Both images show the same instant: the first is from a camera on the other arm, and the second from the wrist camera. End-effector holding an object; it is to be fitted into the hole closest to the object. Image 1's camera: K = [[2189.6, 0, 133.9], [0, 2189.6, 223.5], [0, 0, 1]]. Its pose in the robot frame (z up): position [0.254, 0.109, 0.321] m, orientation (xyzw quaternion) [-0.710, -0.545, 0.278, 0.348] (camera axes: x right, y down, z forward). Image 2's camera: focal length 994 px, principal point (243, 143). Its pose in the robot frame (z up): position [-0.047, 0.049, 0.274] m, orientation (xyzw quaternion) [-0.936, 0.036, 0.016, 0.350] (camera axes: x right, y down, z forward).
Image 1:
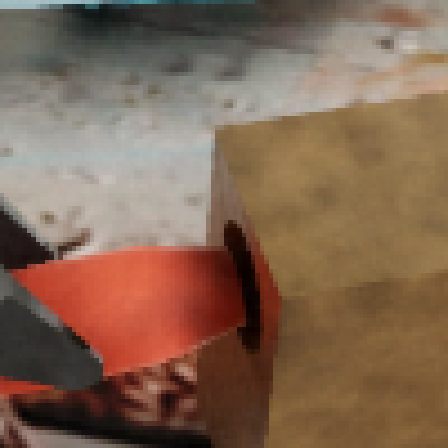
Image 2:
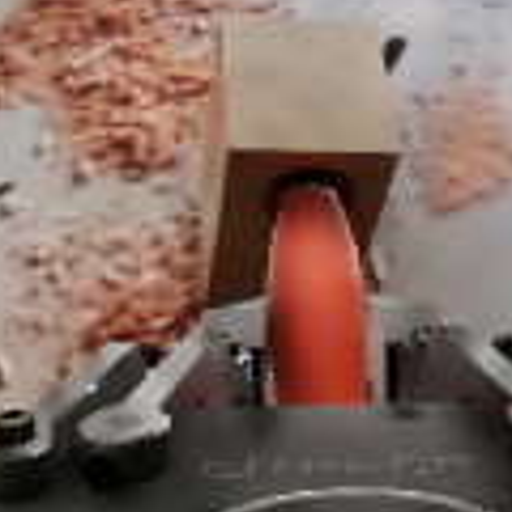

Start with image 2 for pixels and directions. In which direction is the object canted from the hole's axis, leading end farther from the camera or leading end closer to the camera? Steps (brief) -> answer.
If it were straight, the object would be seen about 53° from end-on
It's seen about 58° from end-on
Its rear end leans 58 - 53 = 5° farther from the camera, so its leading end points closer to the camera
Answer: Closer

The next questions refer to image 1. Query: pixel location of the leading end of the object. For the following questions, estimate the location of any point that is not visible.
(235, 286)

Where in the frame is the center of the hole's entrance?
(241, 286)

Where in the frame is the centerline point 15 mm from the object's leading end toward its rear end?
(152, 303)

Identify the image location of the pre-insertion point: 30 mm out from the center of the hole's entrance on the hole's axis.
(76, 315)

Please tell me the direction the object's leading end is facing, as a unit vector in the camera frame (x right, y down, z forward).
[0.98, -0.20, 0.09]

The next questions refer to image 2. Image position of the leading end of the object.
(309, 200)

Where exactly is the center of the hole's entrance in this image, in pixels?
(308, 197)

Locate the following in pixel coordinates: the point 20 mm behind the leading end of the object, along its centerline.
(313, 272)

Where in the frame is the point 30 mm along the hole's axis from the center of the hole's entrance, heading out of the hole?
(322, 301)

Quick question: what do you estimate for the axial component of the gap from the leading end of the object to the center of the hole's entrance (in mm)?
1.2

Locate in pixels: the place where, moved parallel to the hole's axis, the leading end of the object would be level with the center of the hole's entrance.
(309, 196)

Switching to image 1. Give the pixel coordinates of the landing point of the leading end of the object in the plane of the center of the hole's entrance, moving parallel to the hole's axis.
(242, 285)
